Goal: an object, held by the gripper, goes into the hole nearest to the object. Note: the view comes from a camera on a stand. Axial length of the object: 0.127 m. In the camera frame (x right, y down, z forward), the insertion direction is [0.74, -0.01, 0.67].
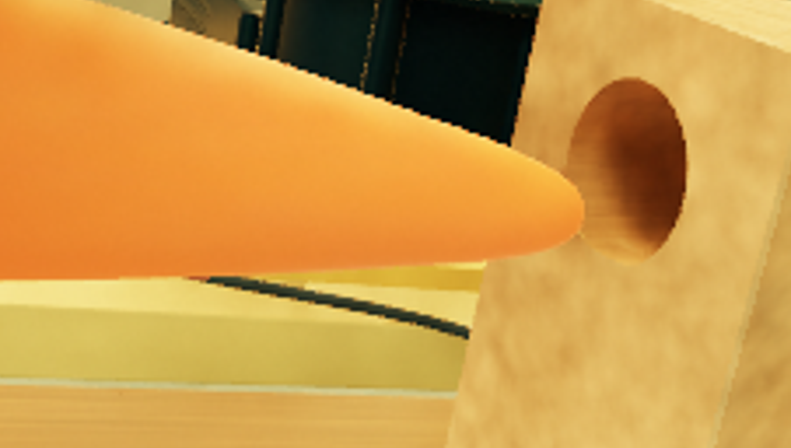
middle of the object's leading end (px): (581, 215)
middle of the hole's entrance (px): (623, 172)
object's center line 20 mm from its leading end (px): (379, 188)
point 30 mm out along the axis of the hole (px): (360, 158)
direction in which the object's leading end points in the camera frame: [0.87, 0.10, 0.49]
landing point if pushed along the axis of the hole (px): (644, 217)

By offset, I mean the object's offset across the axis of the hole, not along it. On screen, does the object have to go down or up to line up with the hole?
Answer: Up

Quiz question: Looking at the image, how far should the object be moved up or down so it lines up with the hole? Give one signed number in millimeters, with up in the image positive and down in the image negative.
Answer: +4.4 mm

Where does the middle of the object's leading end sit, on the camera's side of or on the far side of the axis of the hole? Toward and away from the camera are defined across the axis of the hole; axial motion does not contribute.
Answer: camera's side

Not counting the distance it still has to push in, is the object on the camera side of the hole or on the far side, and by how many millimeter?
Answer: On the camera side, 3.4 mm.

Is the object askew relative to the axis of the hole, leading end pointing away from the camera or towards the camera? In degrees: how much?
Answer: 13° towards

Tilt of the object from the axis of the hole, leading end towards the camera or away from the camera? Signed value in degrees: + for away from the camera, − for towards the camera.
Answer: -13
